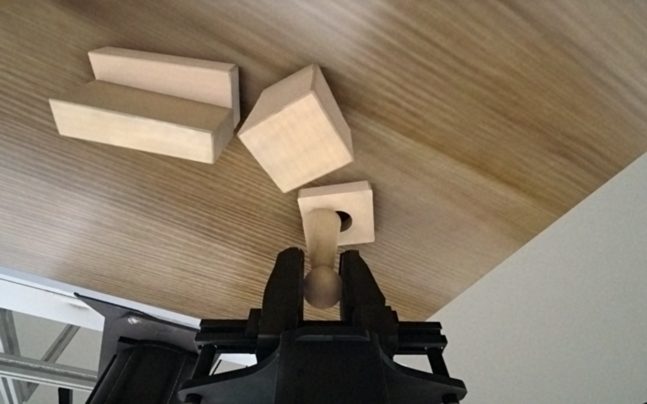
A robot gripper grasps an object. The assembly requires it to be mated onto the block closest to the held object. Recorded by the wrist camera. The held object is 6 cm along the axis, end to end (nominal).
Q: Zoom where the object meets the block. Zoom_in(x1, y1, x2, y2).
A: zoom_in(210, 160, 380, 330)
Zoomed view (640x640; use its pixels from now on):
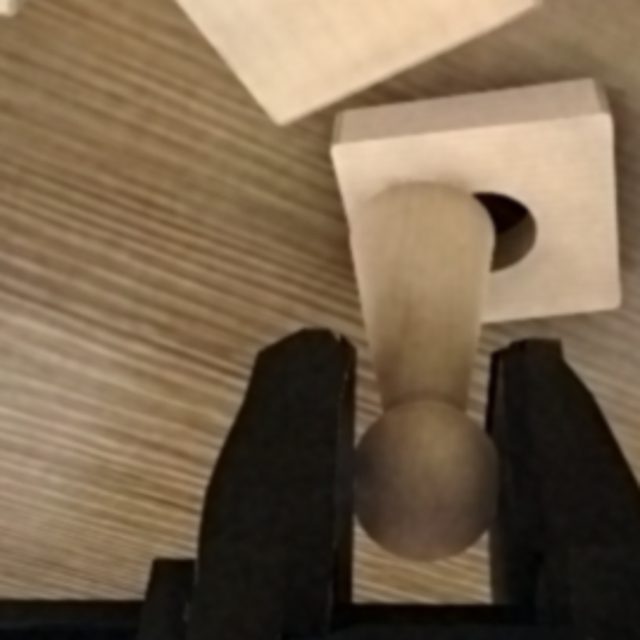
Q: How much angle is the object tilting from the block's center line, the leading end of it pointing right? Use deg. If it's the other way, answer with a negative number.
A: -1.0
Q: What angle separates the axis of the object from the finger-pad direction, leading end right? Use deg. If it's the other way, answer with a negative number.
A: 0.4
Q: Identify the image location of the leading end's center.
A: [422, 236]
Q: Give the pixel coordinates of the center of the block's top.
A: [484, 232]
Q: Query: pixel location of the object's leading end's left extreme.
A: [350, 238]
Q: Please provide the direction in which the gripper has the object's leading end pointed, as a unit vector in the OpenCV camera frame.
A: [-0.01, -0.59, 0.81]
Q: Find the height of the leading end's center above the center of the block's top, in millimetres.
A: 1.0 mm
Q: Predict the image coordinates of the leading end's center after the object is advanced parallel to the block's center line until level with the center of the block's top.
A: [422, 232]
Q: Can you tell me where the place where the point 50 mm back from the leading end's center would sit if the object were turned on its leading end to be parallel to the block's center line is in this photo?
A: [418, 481]
